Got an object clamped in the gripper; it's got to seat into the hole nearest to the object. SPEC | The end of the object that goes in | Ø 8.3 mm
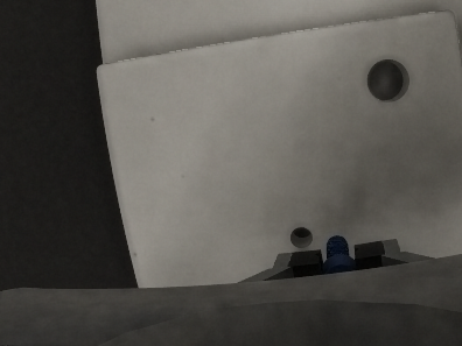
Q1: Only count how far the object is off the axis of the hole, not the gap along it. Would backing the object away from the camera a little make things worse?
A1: No
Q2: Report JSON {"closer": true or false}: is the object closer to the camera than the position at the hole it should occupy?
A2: {"closer": true}
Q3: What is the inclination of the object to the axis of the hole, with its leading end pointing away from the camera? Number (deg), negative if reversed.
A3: -6.2
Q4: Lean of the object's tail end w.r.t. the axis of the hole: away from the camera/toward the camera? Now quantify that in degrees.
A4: 6.2 degrees away
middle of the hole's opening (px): (301, 238)
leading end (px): (337, 245)
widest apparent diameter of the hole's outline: 22 px
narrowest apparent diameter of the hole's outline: 20 px
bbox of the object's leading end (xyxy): [326, 235, 347, 254]
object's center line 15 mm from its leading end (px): (339, 262)
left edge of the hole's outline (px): (290, 238)
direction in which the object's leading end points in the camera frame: [-0.01, -0.13, 0.99]
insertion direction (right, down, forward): [0.00, -0.02, 1.00]
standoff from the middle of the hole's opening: 14.8 mm
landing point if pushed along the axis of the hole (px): (335, 233)
